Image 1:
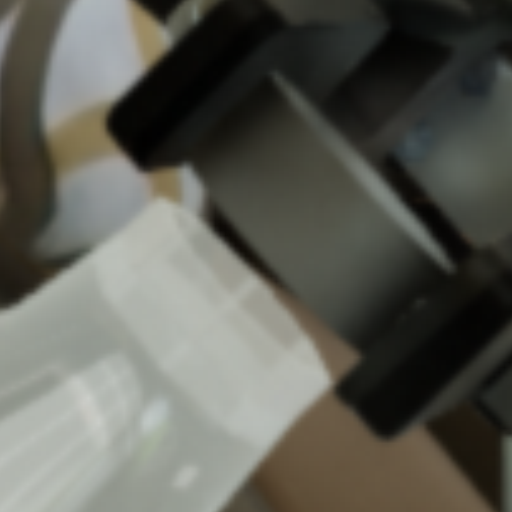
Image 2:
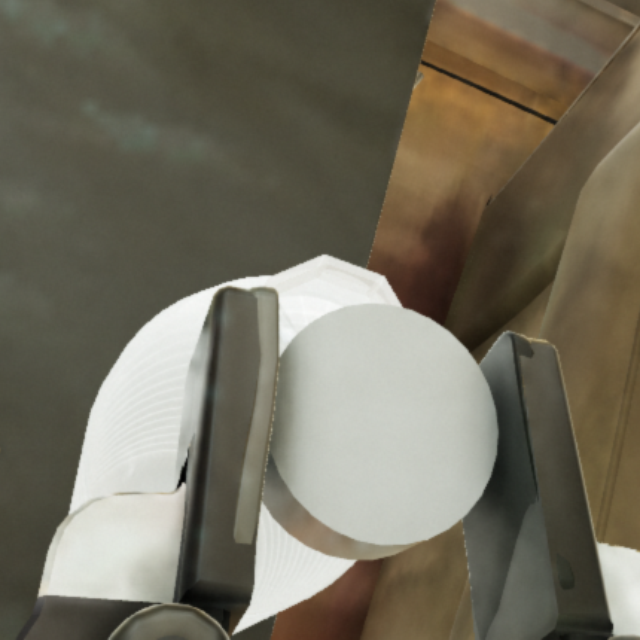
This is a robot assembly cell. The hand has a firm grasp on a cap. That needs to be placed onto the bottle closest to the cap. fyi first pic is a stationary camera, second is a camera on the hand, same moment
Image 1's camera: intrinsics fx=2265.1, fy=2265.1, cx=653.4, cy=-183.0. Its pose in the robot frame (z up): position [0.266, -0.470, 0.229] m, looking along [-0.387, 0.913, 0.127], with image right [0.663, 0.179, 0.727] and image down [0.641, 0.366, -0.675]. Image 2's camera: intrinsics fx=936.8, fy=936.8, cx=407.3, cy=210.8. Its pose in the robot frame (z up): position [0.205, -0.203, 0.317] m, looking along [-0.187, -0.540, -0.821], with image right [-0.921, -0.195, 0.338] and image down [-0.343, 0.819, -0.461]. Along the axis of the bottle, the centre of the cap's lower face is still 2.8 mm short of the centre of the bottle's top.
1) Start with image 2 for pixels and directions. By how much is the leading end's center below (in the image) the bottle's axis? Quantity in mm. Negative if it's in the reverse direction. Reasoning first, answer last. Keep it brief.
Leading end at (357, 441), bottle at (335, 333)
Gap along the axis ≈ 2.8 mm
Pushed straight on, it lands at (351, 447)
Its miss has a component of 111.1 px down in the image
Scale that way ≈ 7.01 px/mm
Offset = 111.1 / 7.01 = 15.8 mm
Final answer: +15.8
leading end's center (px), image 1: (280, 253)
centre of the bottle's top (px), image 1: (245, 289)
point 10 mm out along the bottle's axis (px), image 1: (322, 217)
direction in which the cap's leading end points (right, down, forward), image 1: [-0.73, 0.67, -0.14]
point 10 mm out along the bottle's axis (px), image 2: (356, 307)
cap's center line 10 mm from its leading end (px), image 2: (381, 421)
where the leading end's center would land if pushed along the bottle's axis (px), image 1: (260, 272)
